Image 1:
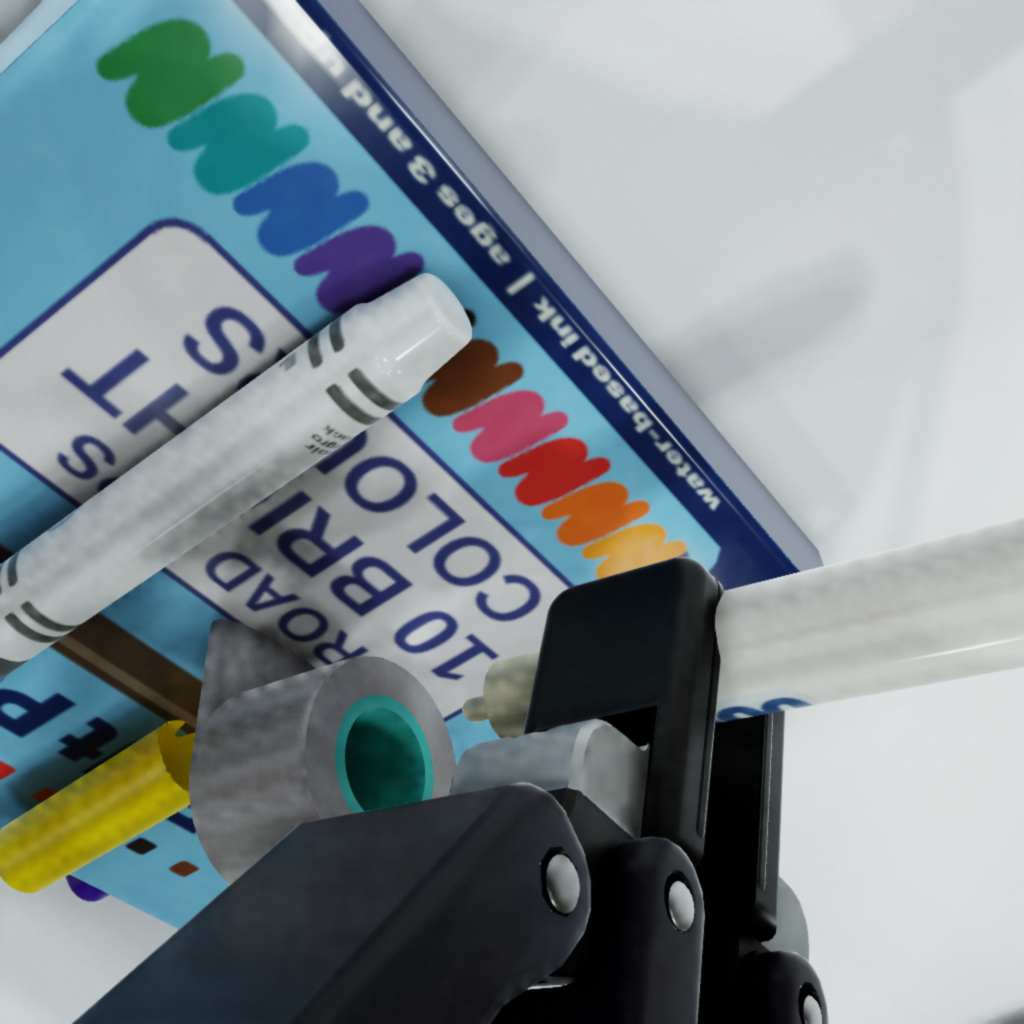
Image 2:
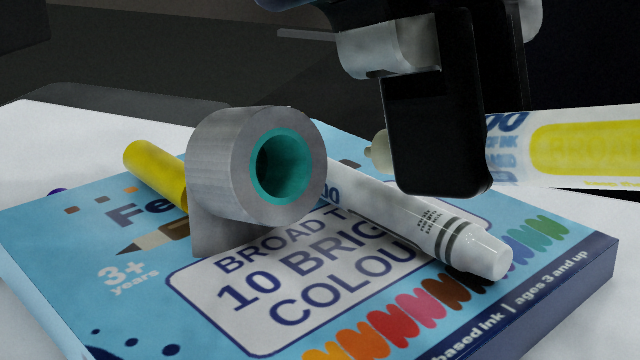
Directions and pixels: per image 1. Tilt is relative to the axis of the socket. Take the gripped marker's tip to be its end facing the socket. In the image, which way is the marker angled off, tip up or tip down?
Tip up
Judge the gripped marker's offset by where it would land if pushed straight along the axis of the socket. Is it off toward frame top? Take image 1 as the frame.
Yes
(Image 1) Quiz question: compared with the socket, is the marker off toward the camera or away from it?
Toward it
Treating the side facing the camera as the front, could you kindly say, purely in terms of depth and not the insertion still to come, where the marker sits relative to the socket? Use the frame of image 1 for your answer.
In front of it
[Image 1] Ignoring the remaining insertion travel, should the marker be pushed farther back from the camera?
Yes.
